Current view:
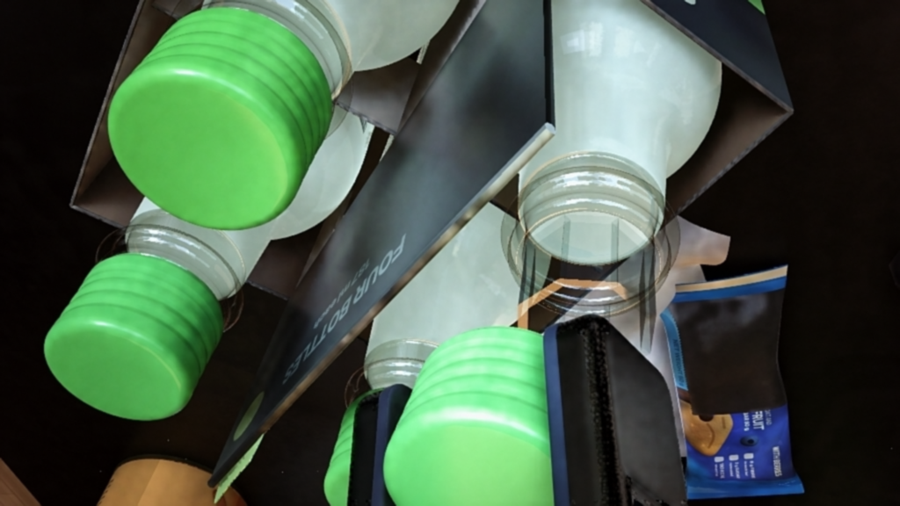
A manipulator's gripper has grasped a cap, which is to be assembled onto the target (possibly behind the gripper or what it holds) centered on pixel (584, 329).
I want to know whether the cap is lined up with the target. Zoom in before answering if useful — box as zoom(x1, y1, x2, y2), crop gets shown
zoom(380, 86, 800, 506)
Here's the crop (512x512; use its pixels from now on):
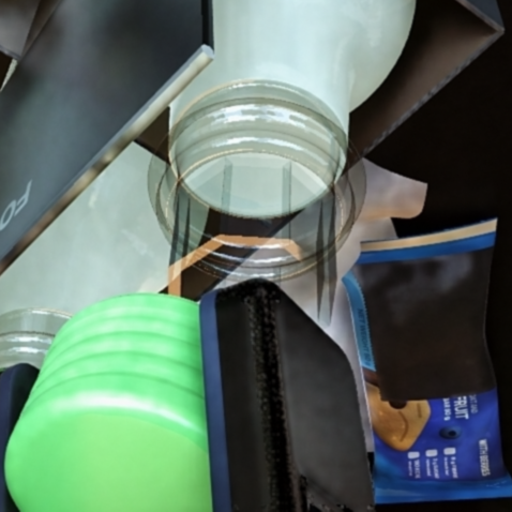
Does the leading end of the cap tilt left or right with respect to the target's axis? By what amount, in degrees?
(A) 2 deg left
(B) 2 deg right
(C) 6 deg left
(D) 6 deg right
D
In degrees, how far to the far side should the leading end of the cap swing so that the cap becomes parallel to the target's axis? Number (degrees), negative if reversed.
-10
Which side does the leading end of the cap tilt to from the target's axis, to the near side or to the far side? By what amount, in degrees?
far side, 10 deg
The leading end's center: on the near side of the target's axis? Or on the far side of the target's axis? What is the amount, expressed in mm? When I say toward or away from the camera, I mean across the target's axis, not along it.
far side, 2 mm
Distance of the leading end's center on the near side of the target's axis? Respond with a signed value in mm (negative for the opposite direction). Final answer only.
-2
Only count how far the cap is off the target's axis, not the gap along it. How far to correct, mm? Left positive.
-9 mm
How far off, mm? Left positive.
9 mm
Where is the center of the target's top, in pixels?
(249,297)
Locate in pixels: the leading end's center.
(161,383)
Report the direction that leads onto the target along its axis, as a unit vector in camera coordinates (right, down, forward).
[0.16, -0.65, 0.74]
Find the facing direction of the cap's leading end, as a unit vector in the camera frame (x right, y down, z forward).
[0.25, -0.50, 0.83]
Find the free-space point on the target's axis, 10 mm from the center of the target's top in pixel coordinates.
(246,363)
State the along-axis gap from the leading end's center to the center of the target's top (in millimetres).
13 mm
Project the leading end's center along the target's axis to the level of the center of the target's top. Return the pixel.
(171,299)
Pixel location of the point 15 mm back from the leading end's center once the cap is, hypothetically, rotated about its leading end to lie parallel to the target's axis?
(145,502)
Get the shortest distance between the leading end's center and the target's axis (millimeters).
9 mm
